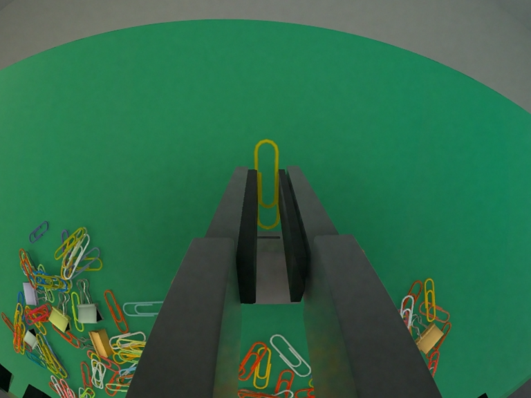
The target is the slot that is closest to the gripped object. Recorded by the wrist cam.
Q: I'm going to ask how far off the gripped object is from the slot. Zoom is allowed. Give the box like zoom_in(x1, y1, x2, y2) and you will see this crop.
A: zoom_in(210, 140, 360, 290)
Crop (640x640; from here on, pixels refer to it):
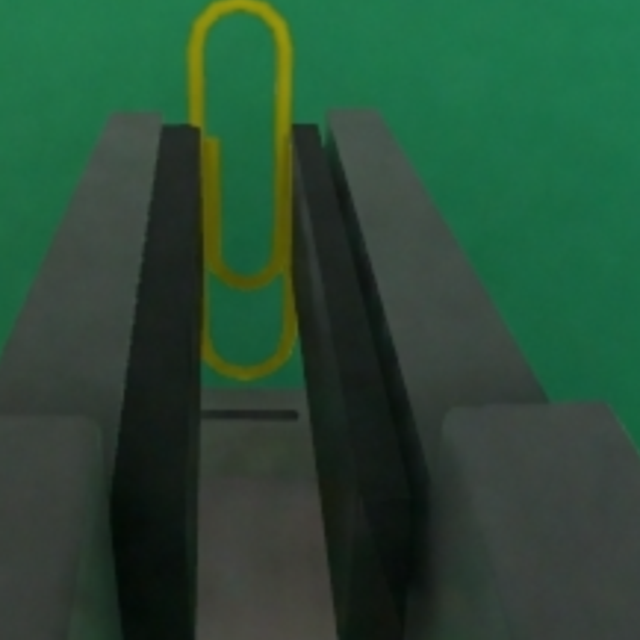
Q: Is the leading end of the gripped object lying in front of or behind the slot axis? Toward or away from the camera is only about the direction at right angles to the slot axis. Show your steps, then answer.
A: Leading end at (245, 380), slot at (248, 415)
Gap along the axis ≈ 5.3 mm
Pushed straight in, it lands at (244, 431)
Its miss has a component of 17.0 px toward the viewer
Scale that way ≈ 6.1 px/mm
Offset = 17.0 / 6.1 = 2.8 mm
=> in front
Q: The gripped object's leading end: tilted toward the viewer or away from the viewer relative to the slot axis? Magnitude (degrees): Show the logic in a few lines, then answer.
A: If it were straight, the gripped object would be seen about 59° from end-on
It's seen about 59° from end-on
Its back end leans 59 - 59 = 0°
=> 0°
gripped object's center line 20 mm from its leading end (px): (246, 158)
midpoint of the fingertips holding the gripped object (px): (244, 192)
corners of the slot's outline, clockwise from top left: (196, 409), (299, 410), (300, 420), (196, 419)
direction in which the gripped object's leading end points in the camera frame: [0.00, 0.91, 0.41]
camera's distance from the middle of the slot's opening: 9.4 cm
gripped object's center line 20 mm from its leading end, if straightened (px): (248, 157)
